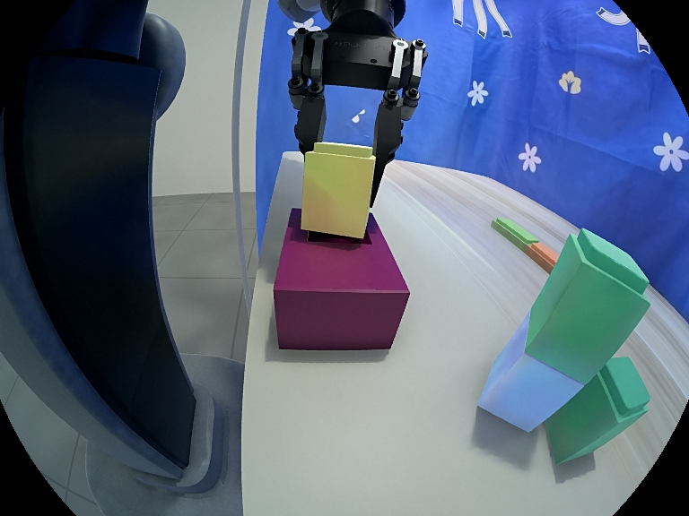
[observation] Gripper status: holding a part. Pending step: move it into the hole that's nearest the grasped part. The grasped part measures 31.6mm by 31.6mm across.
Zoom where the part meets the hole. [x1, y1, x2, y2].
[260, 100, 420, 260]
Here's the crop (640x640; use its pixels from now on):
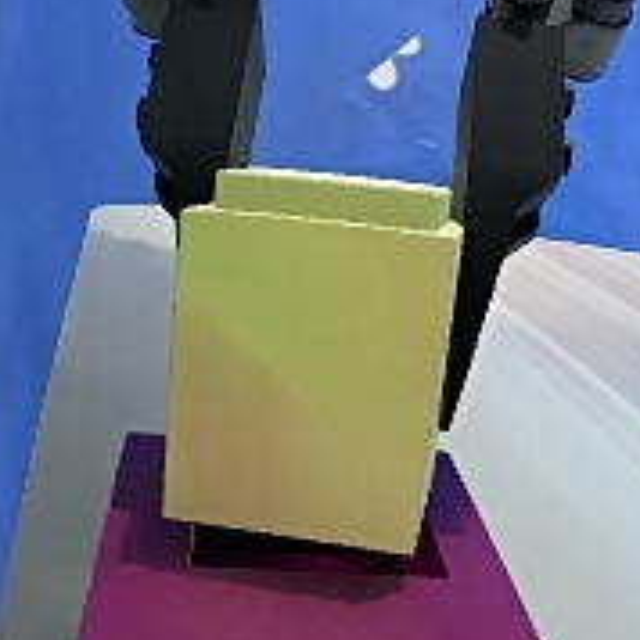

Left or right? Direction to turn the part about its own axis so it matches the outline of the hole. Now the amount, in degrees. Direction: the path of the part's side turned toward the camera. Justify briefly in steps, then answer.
Across its leading end, its midline runs from (197, 479) to (423, 513)
Matched to the hole, that would run from (192, 489) to (422, 503)
So it's rolled about 15° left
=> 15 deg right

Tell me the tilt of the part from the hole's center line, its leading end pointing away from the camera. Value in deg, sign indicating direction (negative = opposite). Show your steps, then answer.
Leading end at (308, 496)
30 mm back along its center line: (331, 277)
If it were straight, that would be at (331, 281)
The difference has a component of 4.1 px farther from the camera
At about 1.64 px/mm, that's 4.1 / 1.64 = 2.5 mm
Its top leans asin(2.5 / 30) = 5° that way, so its leading end points closer to the camera
=> -5

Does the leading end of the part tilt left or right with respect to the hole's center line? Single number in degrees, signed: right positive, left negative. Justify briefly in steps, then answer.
Leading end at (308, 496)
30 mm back along its center line: (331, 277)
If it were straight, that would be at (331, 281)
The difference has a component of 1.2 px left
At about 7.93 px/mm, that's 1.2 / 7.93 = 0.2 mm
Its top leans asin(0.2 / 30) = 0° that way
=> 0

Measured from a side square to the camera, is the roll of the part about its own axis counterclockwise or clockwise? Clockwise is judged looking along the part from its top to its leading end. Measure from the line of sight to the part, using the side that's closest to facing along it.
clockwise

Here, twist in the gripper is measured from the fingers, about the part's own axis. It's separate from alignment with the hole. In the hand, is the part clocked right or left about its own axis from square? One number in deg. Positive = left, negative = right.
7
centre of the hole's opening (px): (312, 514)
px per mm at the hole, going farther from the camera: 3.1
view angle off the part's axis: 71 deg
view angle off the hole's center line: 65 deg
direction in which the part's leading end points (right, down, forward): [-0.10, 0.89, 0.45]
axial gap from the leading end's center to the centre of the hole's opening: 2.8 mm
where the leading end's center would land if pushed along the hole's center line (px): (306, 514)
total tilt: 5 deg
